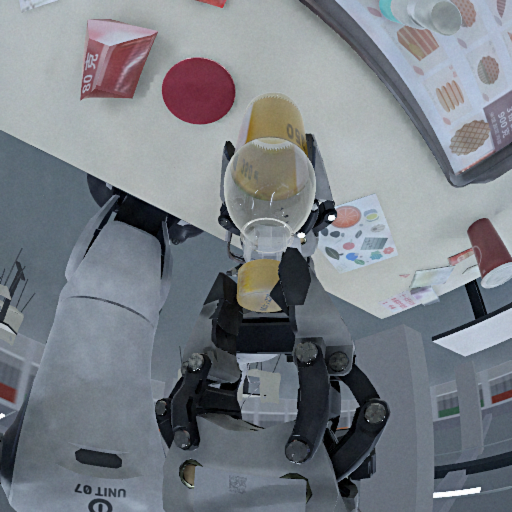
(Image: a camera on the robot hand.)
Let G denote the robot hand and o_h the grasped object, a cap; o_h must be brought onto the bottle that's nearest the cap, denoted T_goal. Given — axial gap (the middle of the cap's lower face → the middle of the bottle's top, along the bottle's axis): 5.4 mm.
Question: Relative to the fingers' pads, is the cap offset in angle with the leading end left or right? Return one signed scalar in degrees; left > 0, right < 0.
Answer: -1
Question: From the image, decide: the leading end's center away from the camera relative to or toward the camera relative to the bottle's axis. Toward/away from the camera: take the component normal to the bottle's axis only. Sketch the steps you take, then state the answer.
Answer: Leading end at (265, 273), bottle at (265, 260)
Gap along the axis ≈ 5.4 mm
Pushed straight on, it lands at (265, 264)
Its miss has a component of 4.4 px away from the camera
Scale that way ≈ 1.02 px/mm
Offset = 4.4 / 1.02 = 4.3 mm
Answer: Away
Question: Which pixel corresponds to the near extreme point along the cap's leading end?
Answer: (266, 258)
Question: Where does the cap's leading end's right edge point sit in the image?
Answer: (292, 273)
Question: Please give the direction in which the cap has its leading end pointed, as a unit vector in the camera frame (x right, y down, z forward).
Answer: [0.03, -0.83, 0.55]
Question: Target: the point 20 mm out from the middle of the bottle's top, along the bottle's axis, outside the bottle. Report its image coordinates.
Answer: (264, 294)
